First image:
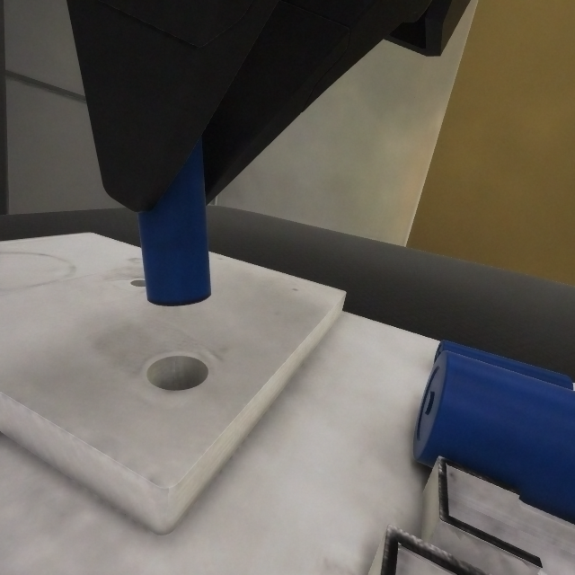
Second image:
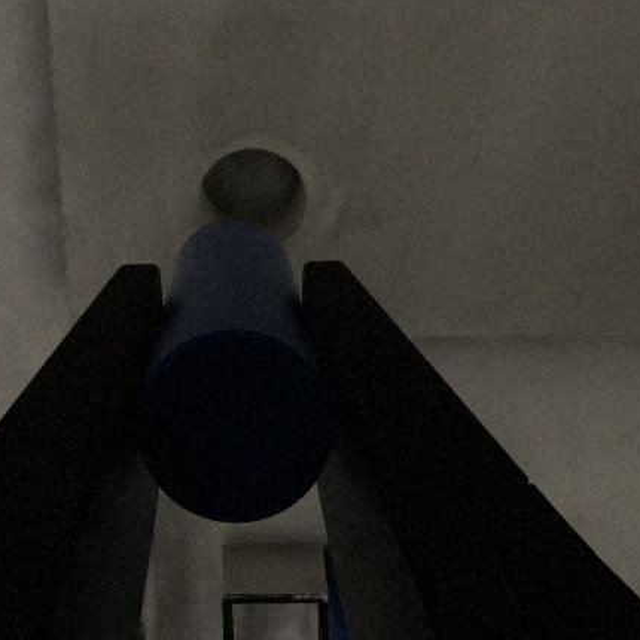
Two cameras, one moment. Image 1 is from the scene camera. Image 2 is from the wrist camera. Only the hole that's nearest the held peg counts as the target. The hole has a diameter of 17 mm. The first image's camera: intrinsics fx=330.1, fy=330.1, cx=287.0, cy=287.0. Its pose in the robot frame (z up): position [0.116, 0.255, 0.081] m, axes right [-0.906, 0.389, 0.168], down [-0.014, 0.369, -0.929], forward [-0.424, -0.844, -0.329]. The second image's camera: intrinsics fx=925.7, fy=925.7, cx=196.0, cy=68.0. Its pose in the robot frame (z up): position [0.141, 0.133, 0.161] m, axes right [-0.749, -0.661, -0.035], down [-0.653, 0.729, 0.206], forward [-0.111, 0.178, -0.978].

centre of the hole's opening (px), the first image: (178, 371)
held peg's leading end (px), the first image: (180, 297)
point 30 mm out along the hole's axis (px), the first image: (184, 276)
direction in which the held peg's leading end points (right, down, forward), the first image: [0.00, 0.97, 0.26]
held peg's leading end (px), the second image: (232, 277)
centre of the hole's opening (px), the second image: (252, 200)
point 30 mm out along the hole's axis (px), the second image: (258, 281)
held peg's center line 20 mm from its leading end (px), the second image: (233, 322)
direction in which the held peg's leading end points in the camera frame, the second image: [0.04, -0.02, 1.00]
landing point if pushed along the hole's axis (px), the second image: (232, 210)
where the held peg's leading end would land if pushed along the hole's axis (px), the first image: (174, 378)
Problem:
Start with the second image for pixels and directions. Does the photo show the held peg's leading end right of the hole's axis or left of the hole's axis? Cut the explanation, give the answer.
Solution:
left
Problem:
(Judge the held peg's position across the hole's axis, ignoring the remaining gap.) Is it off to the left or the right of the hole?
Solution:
left
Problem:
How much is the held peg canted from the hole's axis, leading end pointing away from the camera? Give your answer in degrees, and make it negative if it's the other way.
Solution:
10.6
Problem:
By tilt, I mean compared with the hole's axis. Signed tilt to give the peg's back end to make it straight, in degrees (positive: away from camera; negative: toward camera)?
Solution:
+10.6°
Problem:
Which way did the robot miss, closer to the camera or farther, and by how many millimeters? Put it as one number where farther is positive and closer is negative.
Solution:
+1.5 mm
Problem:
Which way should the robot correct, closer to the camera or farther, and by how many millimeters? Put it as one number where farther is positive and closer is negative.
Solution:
-1.5 mm
